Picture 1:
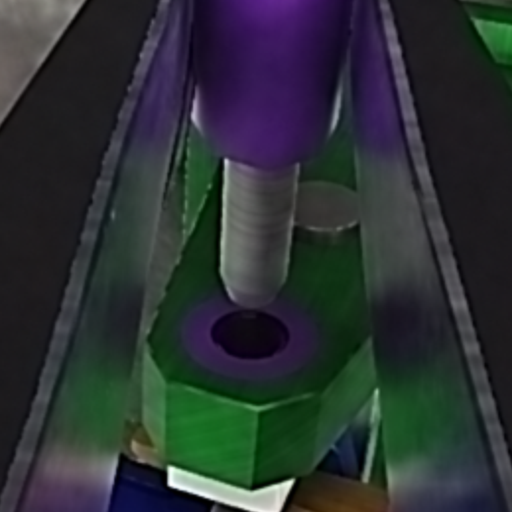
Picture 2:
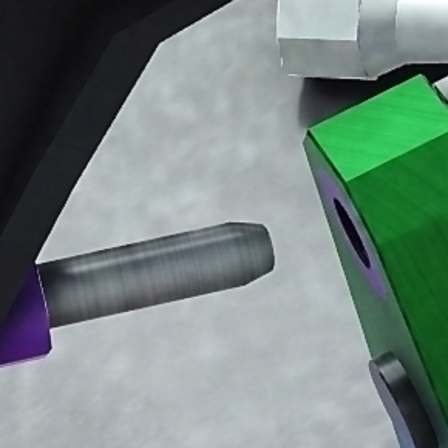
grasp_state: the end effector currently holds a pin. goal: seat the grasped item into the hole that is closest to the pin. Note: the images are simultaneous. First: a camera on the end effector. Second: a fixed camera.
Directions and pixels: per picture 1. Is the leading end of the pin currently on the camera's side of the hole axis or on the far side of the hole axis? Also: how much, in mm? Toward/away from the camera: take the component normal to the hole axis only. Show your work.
Picture 1: leading end at x=252, y=290, hole at x=250, y=334
Picture 2: leading end at x=268, y=246, hole at x=353, y=233
Let g be the gap along the axis, d the offset away from picture 1's camera, and s the offset to the right in picture 1
s ≈ -0.1 mm
In picture 1 it looks 5.6 mm out along the axis: 0.77 g + 0.63 d = 5.6
In picture 2 it looks -3.3 mm across the axis (down is positive): 0.92 d - 0.39 s = -3.3
Solving: g = 10.2 mm, d = -3.6 mm
Final answer: 3.6 mm to the camera's side
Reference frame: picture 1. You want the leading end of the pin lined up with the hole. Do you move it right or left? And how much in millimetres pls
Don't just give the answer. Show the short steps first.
Leading end at x=252, y=290, hole at x=250, y=334
Gap along the axis ≈ 10.2 mm
Pushed straight in, it lands at x=248, y=352
Its miss has a component of 0.7 px left
Scale that way ≈ 7.82 px/mm
Offset = 0.7 / 7.82 = 0.1 mm
Final answer: 0.1 mm right
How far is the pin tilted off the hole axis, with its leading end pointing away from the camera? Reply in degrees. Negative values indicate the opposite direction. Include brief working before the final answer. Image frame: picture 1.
If it were straight, the pin would be seen about 53° from end-on
It's seen about 37° from end-on
Its tail end leans 53 - 37 = 16° towards the camera, so its leading end points away from the camera
Final answer: +16
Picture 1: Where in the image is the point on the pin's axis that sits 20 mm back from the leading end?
x=260, y=181
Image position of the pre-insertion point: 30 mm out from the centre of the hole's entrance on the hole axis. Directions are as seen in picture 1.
x=261, y=137
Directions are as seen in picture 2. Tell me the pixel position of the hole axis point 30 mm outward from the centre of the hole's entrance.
x=136, y=346
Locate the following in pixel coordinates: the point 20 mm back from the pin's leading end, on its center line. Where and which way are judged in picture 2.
x=109, y=281
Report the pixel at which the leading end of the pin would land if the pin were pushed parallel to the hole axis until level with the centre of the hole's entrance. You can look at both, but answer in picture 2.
x=342, y=208
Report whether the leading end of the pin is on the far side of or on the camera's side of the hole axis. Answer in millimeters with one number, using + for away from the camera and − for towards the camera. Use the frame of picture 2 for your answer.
-1.5
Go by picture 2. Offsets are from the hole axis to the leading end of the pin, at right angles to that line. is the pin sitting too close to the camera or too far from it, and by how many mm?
too close to the camera, 1.5 mm
